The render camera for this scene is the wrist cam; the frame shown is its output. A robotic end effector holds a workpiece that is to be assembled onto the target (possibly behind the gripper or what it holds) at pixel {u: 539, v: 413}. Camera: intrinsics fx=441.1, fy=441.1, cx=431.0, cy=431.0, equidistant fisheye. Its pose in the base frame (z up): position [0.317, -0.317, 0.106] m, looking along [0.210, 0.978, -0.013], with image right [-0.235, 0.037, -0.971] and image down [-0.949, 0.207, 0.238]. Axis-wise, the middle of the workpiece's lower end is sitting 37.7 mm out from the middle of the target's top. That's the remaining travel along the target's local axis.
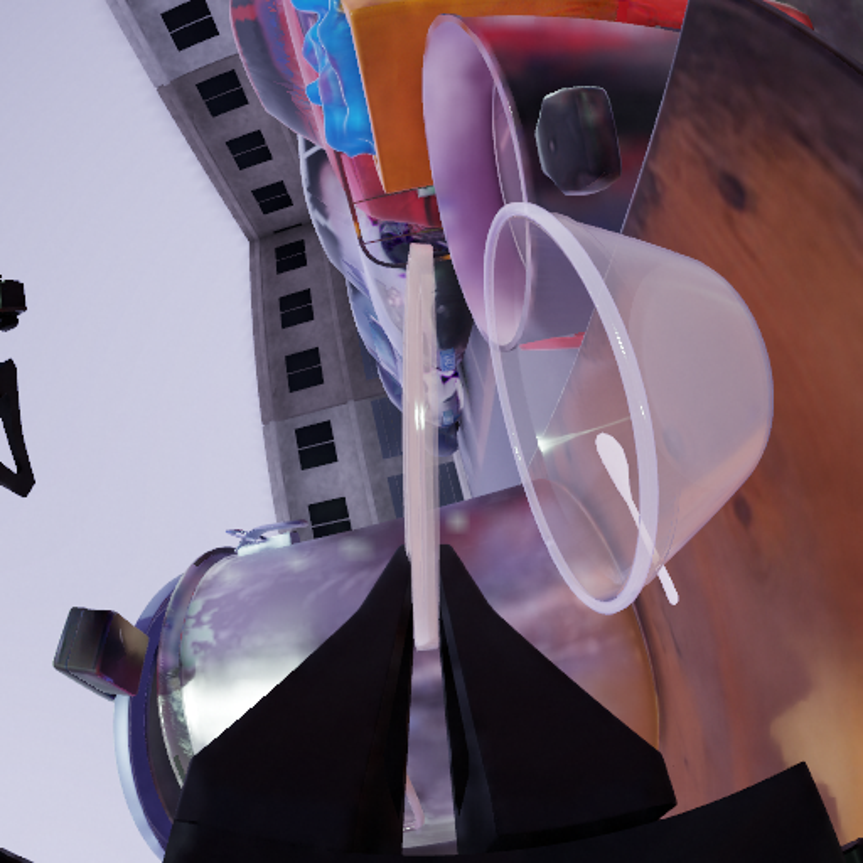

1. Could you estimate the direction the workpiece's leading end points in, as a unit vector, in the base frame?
[-0.22, 0.04, -0.97]
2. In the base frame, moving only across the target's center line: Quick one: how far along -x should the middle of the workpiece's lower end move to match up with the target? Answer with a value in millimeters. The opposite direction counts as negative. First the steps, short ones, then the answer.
Move down in the image ≈ -2.3 mm, along [-0.98, 0.18, 0.00]
Move farther from the camera ≈ -13.3 mm, along [0.18, 0.98, 0.00]
x: -2.3 × -0.98 + -13.3 × 0.18 = -0.1 mm
Final answer: 0.1
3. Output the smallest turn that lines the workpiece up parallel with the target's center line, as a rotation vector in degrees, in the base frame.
[-2, -13, 0]
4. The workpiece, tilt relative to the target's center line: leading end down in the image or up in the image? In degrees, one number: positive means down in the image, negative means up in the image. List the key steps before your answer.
Leading end at [434, 446]
10 mm back along its center line: [406, 447]
If it were straight, that would be at [407, 453]
The difference has a component of 6.1 px up in the image
At about 2.74 px/mm, that's 6.1 / 2.74 = 2.2 mm
Its rear end leans asin(2.2 / 10) = 13° that way, so its leading end points down in the image
Final answer: 13
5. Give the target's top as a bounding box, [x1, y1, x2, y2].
[483, 204, 642, 614]
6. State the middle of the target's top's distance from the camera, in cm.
15.3 cm
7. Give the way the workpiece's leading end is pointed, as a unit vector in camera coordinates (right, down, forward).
[1.00, -0.01, 0.01]
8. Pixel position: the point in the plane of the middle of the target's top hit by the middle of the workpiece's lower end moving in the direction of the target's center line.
[532, 422]
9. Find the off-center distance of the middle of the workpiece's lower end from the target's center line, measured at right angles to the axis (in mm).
13.5 mm
